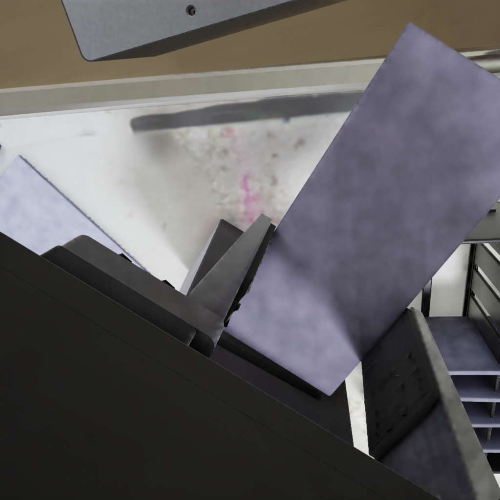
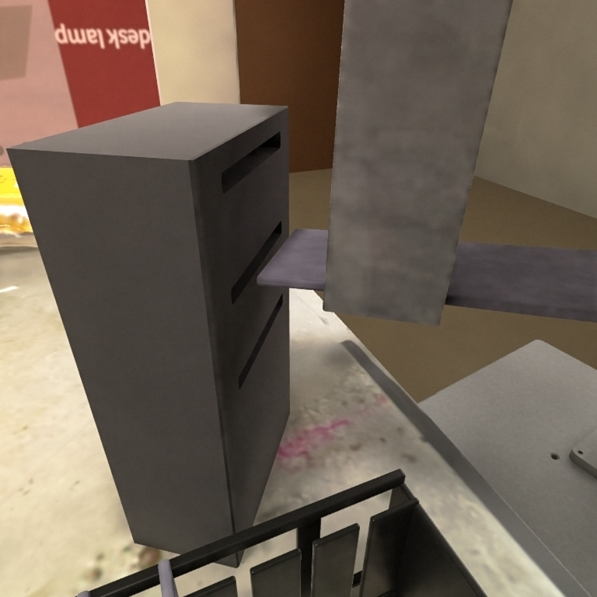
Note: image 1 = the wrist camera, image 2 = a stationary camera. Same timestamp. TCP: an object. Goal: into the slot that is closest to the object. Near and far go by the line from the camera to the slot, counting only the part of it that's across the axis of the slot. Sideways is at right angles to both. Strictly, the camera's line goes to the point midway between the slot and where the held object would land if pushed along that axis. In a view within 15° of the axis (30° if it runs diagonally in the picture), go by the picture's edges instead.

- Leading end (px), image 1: [272, 359]
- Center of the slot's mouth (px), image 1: [263, 365]
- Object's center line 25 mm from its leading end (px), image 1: [311, 307]
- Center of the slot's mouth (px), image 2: [260, 256]
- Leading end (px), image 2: [278, 252]
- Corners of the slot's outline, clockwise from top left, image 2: [281, 219], [281, 233], [232, 306], [230, 289]
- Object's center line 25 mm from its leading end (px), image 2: [365, 260]
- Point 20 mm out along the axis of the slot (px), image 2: [327, 263]
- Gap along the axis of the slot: 5.6 mm
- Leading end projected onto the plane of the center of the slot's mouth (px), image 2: [259, 250]
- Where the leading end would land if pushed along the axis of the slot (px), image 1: [264, 370]
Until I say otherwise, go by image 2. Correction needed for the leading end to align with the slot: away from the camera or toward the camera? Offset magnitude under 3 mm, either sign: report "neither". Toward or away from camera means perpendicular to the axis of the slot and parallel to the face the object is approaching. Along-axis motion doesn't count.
neither
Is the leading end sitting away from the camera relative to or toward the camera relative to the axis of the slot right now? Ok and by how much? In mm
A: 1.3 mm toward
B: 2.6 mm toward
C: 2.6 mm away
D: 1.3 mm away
A
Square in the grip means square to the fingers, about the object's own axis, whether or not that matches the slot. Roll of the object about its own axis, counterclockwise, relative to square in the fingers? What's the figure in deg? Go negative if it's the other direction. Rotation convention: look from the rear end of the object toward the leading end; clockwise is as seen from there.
-1
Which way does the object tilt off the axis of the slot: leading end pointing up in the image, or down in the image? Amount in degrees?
1° down
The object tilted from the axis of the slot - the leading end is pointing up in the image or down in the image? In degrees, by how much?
1° down
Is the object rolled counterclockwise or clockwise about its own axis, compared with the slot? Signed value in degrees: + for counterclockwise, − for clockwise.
-7
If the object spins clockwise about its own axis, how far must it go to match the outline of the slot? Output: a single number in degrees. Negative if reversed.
-7
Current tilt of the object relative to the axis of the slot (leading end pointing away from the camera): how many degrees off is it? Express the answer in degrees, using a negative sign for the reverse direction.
-2
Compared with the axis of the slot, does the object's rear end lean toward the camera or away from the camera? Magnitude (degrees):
2° away
